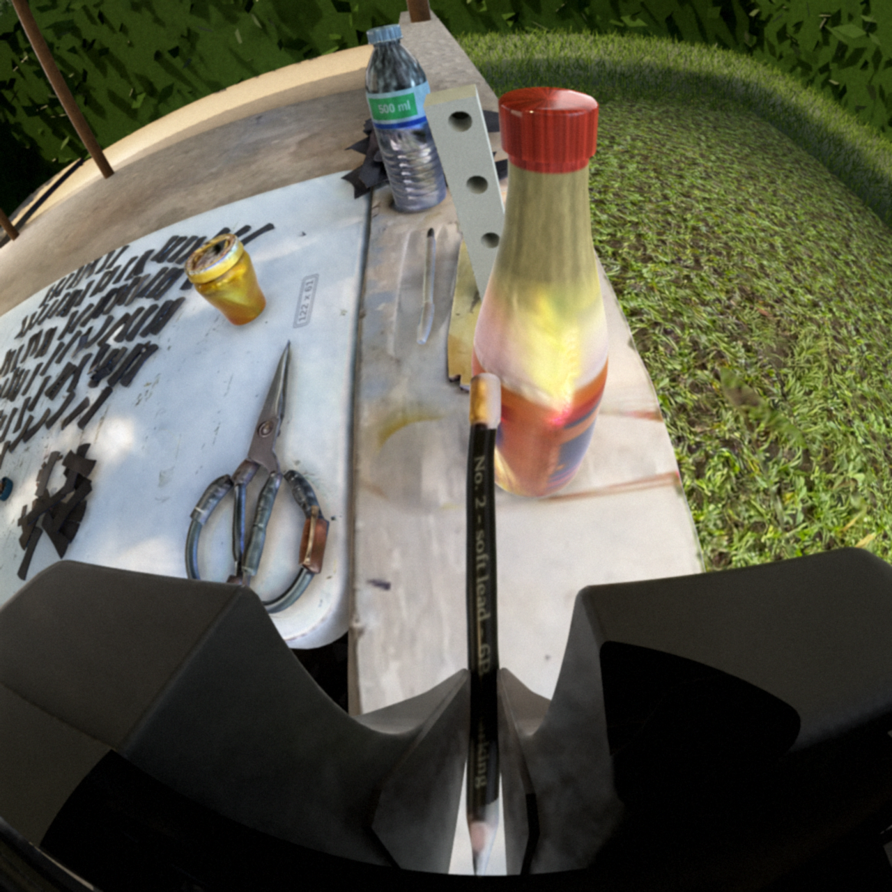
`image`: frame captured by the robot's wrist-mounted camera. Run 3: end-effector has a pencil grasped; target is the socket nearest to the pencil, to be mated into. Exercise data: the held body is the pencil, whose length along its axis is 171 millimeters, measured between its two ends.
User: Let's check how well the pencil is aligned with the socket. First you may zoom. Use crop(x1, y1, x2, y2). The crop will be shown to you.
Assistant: crop(240, 60, 660, 480)
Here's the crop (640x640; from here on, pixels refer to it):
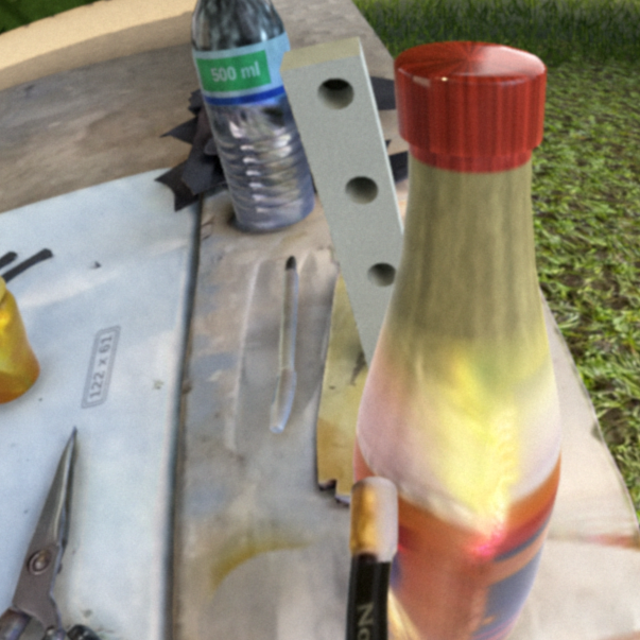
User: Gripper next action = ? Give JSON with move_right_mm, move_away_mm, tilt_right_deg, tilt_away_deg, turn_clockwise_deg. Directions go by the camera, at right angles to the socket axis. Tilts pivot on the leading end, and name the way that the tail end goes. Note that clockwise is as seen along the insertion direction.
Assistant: {"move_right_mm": 0.2, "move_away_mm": -0.3, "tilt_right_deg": 0, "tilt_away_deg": 1, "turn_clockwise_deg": 0}
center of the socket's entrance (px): (361, 190)
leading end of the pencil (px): (373, 489)
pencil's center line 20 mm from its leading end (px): (375, 555)
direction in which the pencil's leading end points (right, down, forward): [0.03, -0.87, 0.50]
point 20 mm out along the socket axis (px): (362, 212)
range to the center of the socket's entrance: 29.6 cm
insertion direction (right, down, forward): [0.03, -0.87, 0.48]
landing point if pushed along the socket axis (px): (361, 191)
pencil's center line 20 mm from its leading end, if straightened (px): (375, 556)
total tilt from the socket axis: 1°
